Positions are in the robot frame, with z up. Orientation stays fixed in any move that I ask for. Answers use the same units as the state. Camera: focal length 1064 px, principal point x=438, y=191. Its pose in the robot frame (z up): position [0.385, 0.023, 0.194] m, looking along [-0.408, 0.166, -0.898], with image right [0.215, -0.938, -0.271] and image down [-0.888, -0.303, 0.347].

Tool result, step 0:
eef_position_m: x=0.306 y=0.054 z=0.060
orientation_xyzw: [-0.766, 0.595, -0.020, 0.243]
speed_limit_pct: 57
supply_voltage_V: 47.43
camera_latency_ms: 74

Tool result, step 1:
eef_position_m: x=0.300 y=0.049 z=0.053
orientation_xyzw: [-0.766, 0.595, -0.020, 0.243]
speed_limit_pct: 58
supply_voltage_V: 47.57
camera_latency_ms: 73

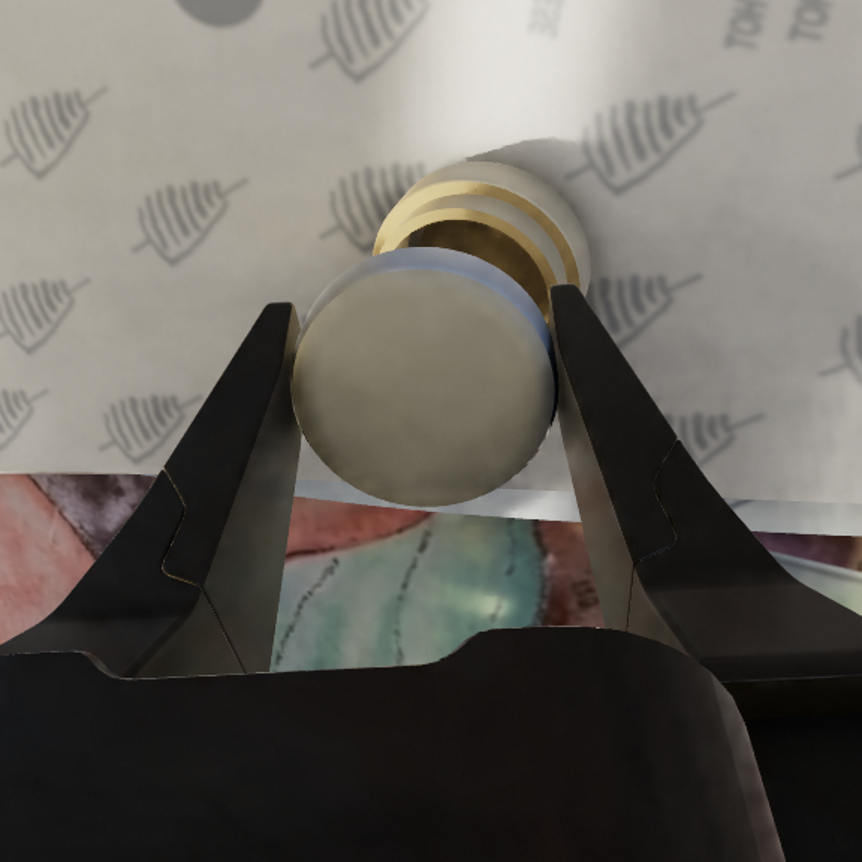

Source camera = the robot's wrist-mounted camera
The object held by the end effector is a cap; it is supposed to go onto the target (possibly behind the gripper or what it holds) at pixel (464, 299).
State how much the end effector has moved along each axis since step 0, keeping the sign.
x=-0.006 y=-0.005 z=-0.007
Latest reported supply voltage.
47.57 V
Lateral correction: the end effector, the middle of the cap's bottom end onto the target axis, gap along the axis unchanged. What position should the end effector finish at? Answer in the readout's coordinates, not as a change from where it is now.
x=0.300 y=0.049 z=0.053
